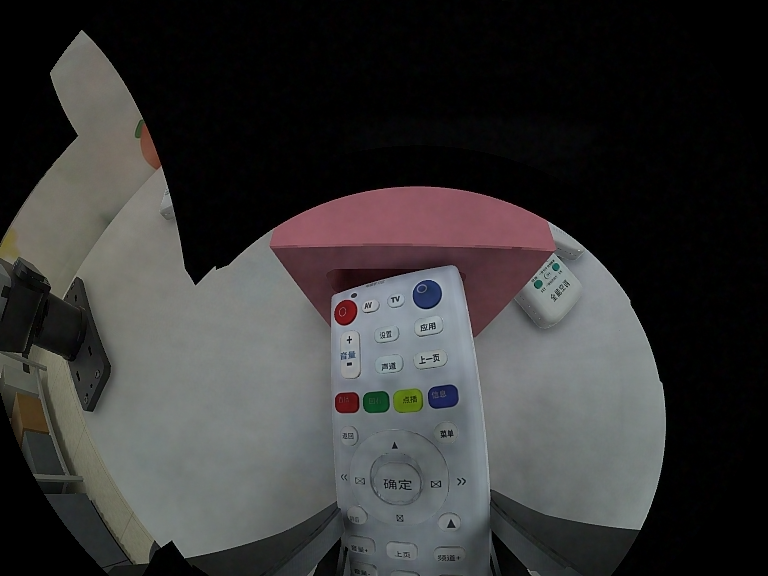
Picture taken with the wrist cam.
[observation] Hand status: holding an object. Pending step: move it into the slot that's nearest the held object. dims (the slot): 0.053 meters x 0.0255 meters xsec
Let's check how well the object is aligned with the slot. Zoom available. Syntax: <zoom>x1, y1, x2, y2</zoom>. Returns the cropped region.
<zoom>130, 106, 600, 576</zoom>
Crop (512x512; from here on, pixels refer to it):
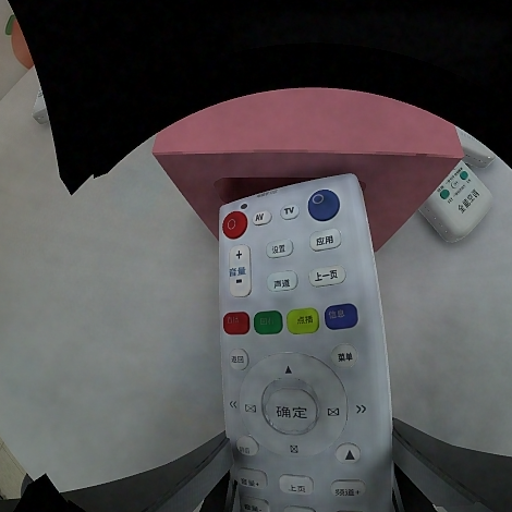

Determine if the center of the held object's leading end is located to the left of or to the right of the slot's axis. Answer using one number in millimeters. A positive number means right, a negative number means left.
-0.3

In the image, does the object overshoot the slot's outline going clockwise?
No.

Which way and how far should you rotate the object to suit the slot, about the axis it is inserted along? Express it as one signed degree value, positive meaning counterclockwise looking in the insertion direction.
-21°

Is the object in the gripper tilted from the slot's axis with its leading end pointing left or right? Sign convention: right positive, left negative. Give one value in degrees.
-6

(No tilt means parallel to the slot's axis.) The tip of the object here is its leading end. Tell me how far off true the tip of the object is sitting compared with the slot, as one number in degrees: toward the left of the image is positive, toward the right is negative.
6°

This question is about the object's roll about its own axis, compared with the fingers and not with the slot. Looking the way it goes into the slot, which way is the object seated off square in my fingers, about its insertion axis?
Counterclockwise

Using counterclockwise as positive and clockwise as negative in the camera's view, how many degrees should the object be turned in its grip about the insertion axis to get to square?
-18°

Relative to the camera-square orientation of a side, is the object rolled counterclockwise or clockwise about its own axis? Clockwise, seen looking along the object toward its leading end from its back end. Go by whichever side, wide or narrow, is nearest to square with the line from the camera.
counterclockwise

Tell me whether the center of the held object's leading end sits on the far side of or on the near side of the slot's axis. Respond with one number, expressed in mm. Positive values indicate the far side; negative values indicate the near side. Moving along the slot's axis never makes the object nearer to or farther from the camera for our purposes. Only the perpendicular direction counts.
-2.9
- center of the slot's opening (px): (289, 194)
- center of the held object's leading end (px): (288, 194)
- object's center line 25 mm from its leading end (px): (295, 264)
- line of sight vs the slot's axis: 64 deg
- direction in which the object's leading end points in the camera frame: [-0.06, -0.90, 0.44]
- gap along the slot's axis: 1.6 mm
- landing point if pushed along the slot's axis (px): (289, 190)
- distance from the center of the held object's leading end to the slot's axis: 3.0 mm
